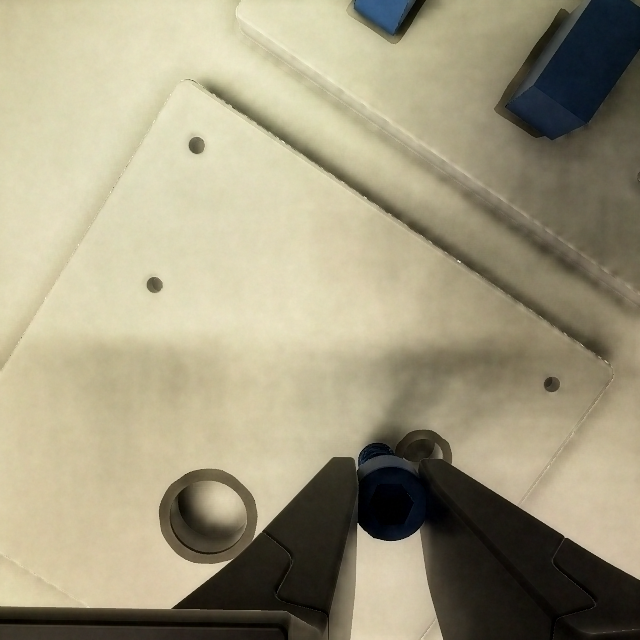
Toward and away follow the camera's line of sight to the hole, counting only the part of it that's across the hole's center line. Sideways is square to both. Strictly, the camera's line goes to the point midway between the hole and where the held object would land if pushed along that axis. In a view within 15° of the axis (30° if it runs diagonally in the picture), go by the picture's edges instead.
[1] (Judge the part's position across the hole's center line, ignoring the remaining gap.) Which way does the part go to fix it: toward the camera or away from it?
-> Away from the camera, 4.0 mm.
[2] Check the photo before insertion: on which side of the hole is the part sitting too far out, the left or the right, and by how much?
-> The left, 9.6 mm
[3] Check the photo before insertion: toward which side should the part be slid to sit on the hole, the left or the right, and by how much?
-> The right, 9.6 mm
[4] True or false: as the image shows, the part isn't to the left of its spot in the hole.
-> False
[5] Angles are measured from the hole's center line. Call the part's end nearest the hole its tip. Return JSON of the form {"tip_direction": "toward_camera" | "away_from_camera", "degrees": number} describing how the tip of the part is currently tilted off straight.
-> {"tip_direction": "away_from_camera", "degrees": 5}
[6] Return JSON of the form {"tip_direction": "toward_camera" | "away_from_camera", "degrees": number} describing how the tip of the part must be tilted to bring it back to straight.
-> {"tip_direction": "toward_camera", "degrees": 5}
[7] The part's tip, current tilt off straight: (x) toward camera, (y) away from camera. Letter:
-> y
